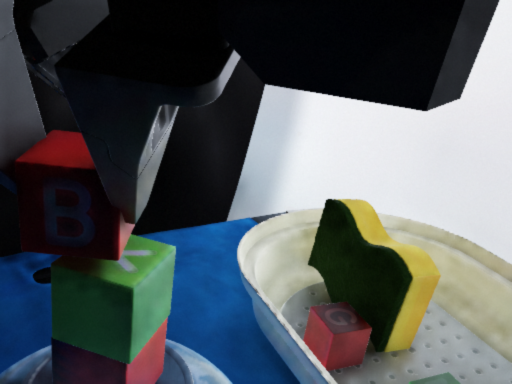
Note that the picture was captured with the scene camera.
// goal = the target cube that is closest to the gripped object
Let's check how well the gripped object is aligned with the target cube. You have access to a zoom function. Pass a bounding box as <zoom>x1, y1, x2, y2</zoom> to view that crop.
<zoom>0, 60, 310, 370</zoom>
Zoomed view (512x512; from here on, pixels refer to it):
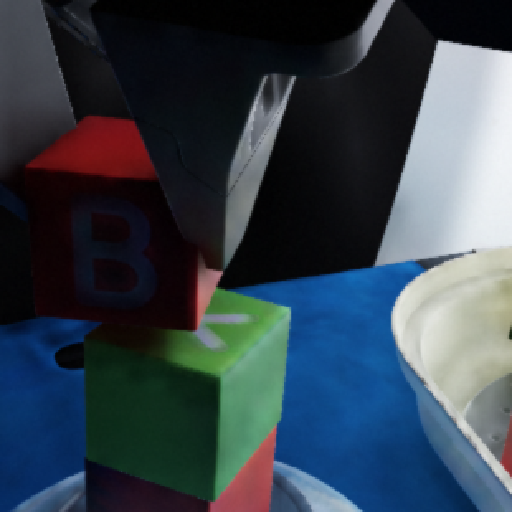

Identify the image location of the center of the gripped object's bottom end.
(140,286)

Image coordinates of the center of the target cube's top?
(194,320)

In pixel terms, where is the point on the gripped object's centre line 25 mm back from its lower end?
(138,170)

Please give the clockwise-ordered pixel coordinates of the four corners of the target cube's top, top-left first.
(81,335), (170,273), (292,307), (222,377)

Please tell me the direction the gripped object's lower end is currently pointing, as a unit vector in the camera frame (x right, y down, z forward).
[-0.13, 0.90, 0.41]

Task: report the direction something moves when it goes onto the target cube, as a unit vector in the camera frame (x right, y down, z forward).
[-0.14, 0.92, 0.37]

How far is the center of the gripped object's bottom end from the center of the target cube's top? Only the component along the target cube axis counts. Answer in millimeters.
4.7 mm

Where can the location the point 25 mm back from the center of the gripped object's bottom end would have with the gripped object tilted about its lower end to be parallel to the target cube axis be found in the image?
(141,168)

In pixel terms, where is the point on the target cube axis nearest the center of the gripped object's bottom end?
(194,299)

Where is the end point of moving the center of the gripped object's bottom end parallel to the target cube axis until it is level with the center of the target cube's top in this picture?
(140,306)

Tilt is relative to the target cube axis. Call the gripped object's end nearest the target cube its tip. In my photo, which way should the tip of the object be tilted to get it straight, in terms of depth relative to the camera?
Toward the camera

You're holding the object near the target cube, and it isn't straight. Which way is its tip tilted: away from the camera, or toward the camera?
away

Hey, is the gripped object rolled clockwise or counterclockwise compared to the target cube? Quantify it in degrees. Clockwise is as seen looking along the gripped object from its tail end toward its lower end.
Counterclockwise, 17°

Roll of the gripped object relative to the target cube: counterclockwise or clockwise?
Counterclockwise

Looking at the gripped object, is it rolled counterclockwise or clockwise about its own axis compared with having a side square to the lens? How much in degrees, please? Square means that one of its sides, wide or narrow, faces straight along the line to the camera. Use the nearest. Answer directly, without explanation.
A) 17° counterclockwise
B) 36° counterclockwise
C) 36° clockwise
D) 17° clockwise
D

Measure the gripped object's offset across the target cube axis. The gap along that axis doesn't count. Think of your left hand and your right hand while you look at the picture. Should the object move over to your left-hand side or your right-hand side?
It should move over to the right-hand side.

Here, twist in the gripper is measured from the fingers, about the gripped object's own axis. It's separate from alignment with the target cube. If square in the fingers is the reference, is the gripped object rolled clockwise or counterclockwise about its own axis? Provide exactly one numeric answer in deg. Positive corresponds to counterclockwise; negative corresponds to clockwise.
12

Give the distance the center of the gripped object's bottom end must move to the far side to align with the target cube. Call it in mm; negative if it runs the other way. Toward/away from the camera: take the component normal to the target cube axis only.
-5.6

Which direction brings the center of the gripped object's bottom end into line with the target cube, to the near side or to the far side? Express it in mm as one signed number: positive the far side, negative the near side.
-5.6
